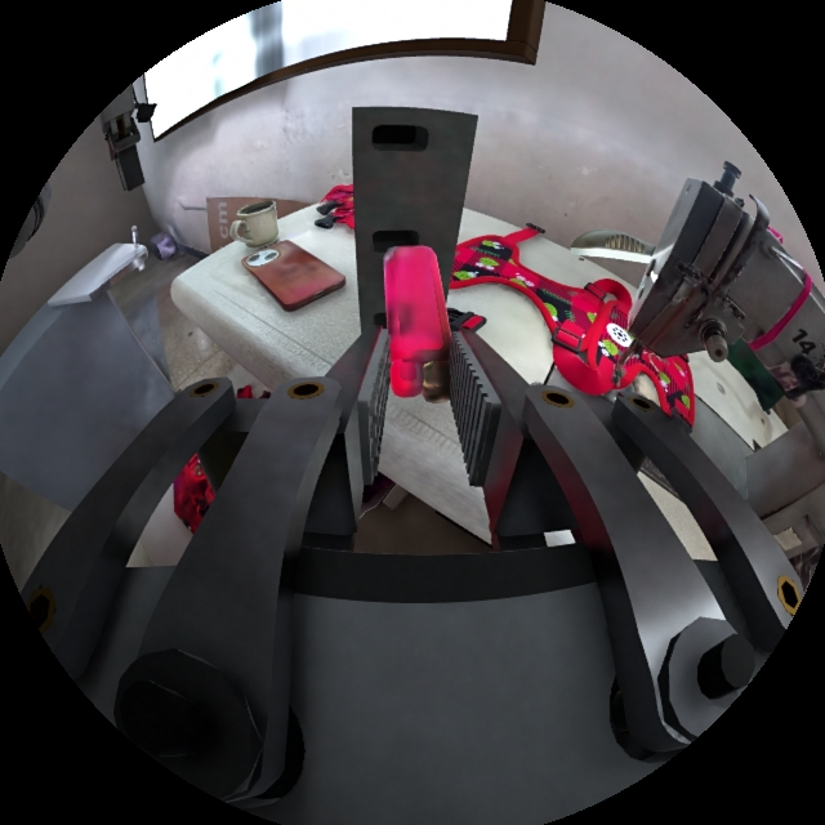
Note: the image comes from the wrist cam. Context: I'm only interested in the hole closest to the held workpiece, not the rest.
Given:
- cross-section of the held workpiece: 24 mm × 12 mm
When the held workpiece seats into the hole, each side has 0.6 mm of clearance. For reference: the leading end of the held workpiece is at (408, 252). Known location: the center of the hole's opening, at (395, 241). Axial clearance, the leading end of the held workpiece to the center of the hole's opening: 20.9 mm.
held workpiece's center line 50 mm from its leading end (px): (419, 340)
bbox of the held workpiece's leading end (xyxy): [387, 243, 429, 260]
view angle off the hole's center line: 26°
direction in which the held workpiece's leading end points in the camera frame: [-0.09, -0.95, 0.29]
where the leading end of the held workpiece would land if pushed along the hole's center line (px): (403, 235)
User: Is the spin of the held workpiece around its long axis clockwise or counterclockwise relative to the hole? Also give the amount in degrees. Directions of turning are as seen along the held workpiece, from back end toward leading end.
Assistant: counterclockwise, 3°
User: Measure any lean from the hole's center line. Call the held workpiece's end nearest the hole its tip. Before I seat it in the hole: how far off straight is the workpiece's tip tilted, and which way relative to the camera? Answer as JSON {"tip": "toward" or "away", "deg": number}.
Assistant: {"tip": "toward", "deg": 14}
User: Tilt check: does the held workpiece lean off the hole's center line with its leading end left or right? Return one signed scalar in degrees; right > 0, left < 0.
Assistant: +7
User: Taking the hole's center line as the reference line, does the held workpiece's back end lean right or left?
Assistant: left
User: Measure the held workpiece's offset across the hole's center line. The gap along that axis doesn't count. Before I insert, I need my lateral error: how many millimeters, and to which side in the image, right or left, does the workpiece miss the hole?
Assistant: 4.8 mm, right
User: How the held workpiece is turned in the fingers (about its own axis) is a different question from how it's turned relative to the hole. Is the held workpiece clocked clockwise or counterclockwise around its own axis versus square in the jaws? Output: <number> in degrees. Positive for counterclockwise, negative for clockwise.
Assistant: -1
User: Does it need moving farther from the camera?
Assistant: Yes.
